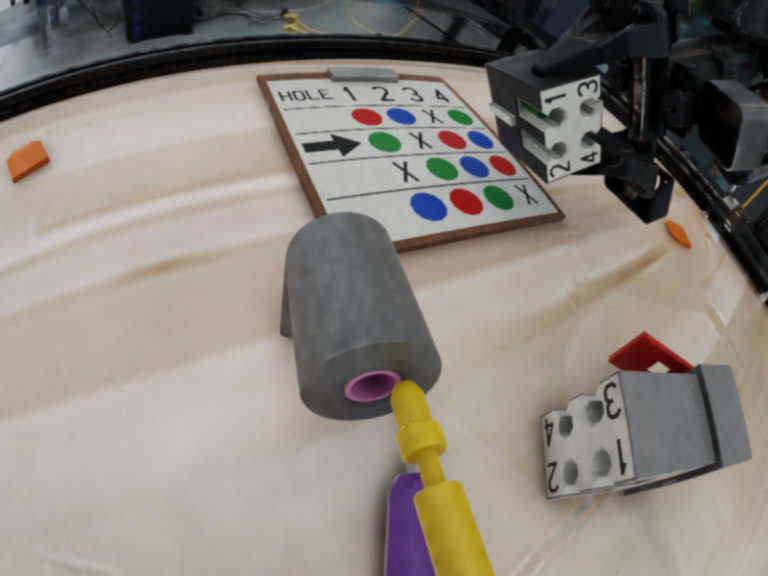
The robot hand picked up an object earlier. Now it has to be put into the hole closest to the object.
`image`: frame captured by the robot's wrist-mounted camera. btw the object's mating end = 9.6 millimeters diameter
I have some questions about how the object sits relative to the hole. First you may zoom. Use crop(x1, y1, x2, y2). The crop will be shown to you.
crop(260, 270, 540, 550)
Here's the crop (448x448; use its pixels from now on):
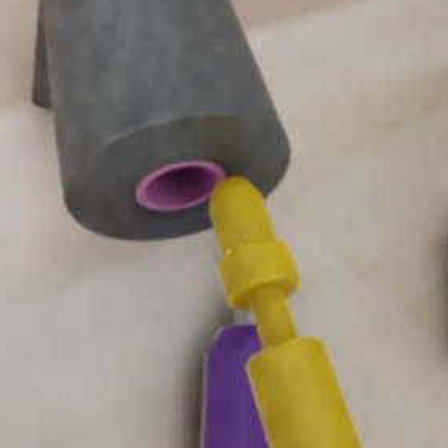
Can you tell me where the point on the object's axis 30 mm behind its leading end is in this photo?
(294, 386)
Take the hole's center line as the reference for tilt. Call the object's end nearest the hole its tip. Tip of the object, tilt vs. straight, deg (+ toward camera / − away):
-5°
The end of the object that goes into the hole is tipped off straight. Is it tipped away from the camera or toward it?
away
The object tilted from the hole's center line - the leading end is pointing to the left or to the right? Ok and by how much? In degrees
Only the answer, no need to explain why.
0 degrees
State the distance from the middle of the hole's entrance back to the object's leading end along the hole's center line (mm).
2.7 mm
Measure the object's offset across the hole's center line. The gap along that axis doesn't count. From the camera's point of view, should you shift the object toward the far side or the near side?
The far side
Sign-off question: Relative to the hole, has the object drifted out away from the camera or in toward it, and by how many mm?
In toward the camera, 0.9 mm
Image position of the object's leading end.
(229, 186)
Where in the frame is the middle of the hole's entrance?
(180, 187)
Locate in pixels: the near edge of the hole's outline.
(174, 168)
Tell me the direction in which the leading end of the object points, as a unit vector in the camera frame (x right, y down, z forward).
[-0.22, -0.63, 0.75]
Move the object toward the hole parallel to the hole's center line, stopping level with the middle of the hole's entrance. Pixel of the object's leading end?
(224, 171)
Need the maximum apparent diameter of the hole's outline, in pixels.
75 px
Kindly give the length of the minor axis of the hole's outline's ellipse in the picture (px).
37 px
